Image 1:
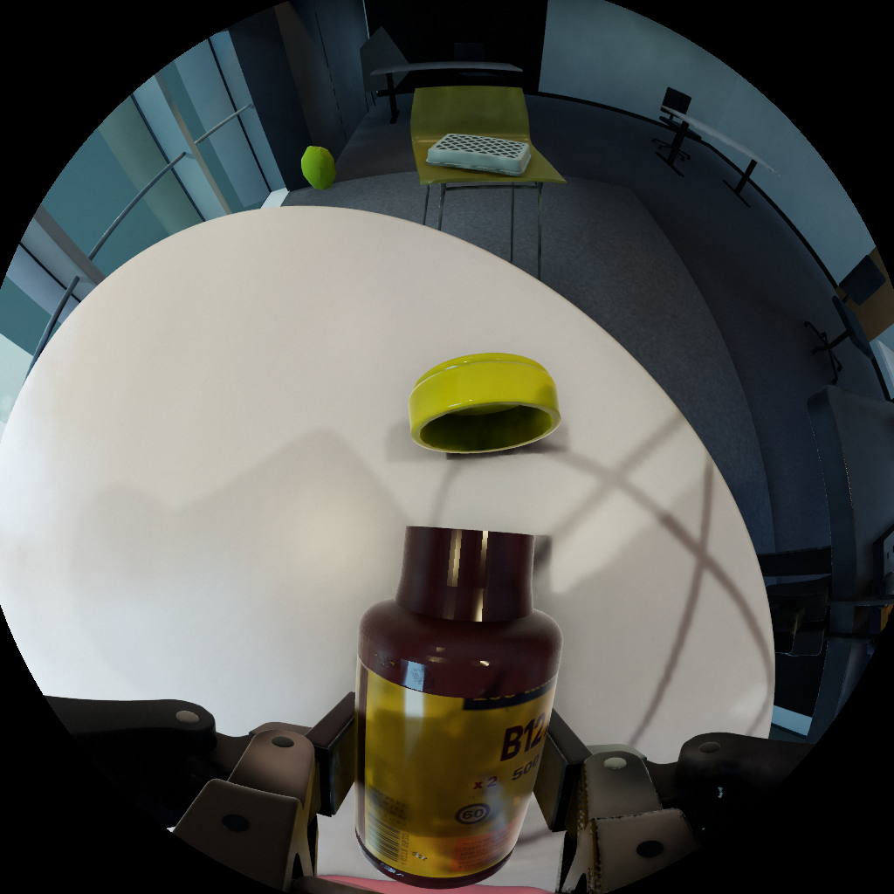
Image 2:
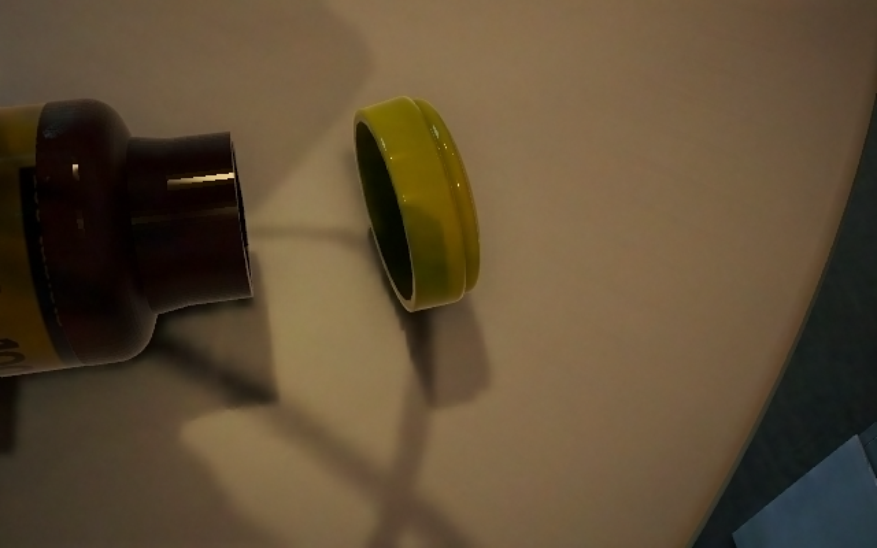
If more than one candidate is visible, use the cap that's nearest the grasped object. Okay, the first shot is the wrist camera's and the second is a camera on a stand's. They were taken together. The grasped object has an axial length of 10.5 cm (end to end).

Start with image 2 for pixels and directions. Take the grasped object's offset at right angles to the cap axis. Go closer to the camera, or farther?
Closer.
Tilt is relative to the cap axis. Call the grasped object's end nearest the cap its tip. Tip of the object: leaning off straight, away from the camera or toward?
Toward
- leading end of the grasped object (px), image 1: (470, 532)
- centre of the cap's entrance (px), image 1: (486, 432)
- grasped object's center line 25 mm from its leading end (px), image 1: (461, 632)
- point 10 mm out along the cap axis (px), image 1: (490, 469)
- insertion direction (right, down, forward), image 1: [-0.07, -0.96, 0.29]
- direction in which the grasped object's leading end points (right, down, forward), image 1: [0.09, -0.95, 0.29]
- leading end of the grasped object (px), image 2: (241, 214)
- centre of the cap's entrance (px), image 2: (383, 212)
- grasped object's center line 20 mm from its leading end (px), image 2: (132, 227)
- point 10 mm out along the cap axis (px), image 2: (332, 225)
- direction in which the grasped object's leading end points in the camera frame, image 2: [0.98, -0.13, 0.13]
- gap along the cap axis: 25.6 mm
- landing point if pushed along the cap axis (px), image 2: (372, 179)
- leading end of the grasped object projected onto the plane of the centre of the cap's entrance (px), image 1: (461, 432)
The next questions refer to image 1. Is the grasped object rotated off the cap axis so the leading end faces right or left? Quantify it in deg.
9° right
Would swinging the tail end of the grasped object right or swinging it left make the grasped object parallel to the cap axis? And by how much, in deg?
9° right
